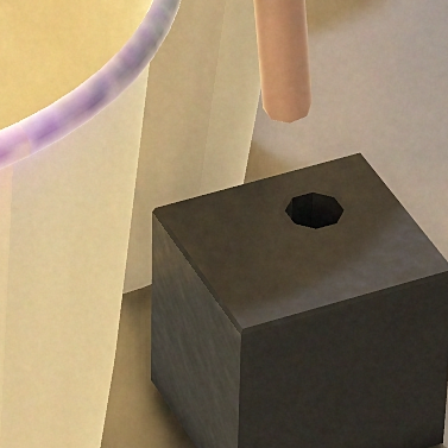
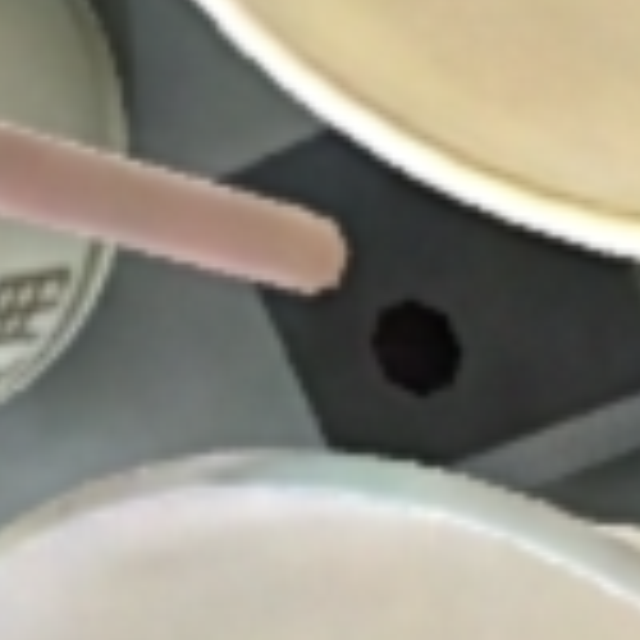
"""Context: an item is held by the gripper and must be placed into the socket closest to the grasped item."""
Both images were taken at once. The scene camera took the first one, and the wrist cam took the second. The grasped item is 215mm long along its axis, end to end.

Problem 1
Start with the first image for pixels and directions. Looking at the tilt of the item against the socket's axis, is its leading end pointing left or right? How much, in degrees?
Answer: right, 4.7°
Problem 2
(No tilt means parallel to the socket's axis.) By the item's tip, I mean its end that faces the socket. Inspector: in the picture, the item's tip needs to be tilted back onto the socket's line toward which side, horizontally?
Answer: Left
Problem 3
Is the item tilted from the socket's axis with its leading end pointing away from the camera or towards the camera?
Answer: away
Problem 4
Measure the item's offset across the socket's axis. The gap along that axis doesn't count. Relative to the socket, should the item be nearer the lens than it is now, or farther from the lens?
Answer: Farther
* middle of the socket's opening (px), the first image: x=314, y=210
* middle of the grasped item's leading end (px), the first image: x=287, y=107
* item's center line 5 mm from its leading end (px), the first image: x=285, y=76
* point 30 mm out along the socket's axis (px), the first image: x=323, y=5
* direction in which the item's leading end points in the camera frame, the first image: [0.07, 0.67, 0.74]
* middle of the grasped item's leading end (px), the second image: x=309, y=252
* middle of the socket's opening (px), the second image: x=416, y=347
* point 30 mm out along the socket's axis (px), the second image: x=190, y=356
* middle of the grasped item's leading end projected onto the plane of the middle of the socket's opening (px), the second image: x=460, y=251
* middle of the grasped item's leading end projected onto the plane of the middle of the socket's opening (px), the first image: x=282, y=247
